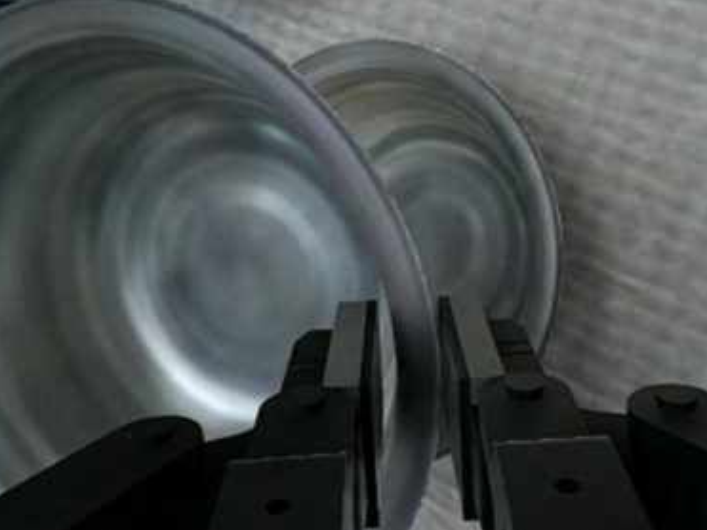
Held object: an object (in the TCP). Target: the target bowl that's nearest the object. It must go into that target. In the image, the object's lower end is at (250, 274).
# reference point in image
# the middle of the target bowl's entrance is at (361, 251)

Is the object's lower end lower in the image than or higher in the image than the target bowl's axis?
lower
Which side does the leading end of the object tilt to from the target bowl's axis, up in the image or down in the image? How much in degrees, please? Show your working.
Leading end at (250, 274)
30 mm back along its center line: (171, 313)
If it were straight, that would be at (156, 284)
The difference has a component of 30.9 px down in the image
At about 4.75 px/mm, that's 30.9 / 4.75 = 6.5 mm
Its tail end leans asin(6.5 / 30) = 13° that way, so its leading end points up in the image
So: up, 13°
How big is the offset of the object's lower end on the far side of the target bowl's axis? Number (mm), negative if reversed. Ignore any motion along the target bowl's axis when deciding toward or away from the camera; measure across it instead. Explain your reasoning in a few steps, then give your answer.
Leading end at (250, 274), target bowl at (361, 251)
Gap along the axis ≈ 65.5 mm
Pushed straight in, it lands at (393, 259)
Its miss has a component of 30.9 px towards the camera
Scale that way ≈ 2.72 px/mm
Offset = 30.9 / 2.72 = 11.4 mm
So: -11.4
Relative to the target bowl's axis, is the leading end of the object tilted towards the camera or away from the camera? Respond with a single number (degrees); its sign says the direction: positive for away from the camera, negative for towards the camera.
6
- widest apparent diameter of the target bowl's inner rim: 382 px
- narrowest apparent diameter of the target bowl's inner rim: 318 px
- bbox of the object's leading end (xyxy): [131, 128, 384, 412]
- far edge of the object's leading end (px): (136, 287)
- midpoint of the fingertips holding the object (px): (411, 365)
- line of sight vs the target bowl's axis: 34°
